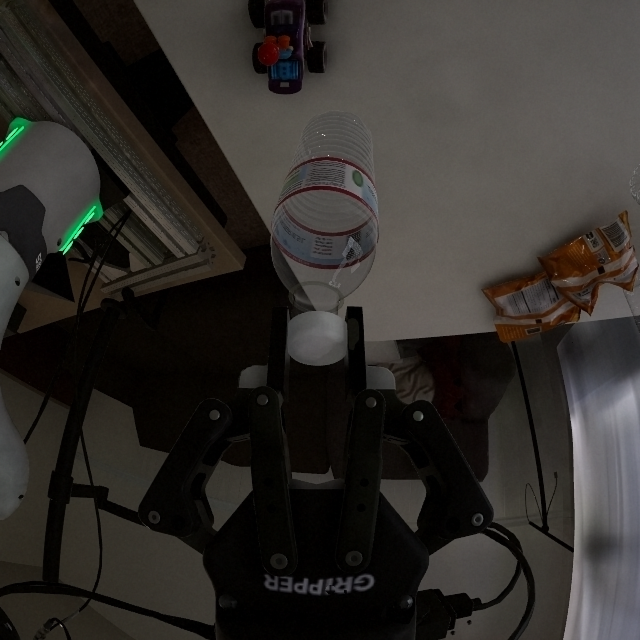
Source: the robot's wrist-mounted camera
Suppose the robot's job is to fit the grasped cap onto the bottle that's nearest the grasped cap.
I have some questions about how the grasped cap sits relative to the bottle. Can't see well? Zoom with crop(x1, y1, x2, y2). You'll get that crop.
crop(280, 290, 390, 400)
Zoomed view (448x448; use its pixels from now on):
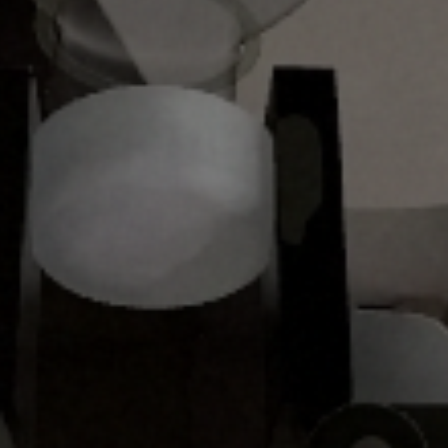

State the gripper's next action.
Tilt the grasped cap's rear end 5 degrees left and 7 degrees farther from the camera, pivoting on its leading end. Shift the grasped cap 2 mm left and 3 mm farther from the camera. Then slide it straight on.
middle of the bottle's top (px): (138, 108)
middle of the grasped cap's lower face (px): (153, 162)
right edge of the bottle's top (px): (233, 120)
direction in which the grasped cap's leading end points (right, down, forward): [0.01, -0.79, 0.61]

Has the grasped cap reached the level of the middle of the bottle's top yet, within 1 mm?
no
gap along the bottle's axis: 9 mm
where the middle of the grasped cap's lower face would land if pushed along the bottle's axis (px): (161, 97)
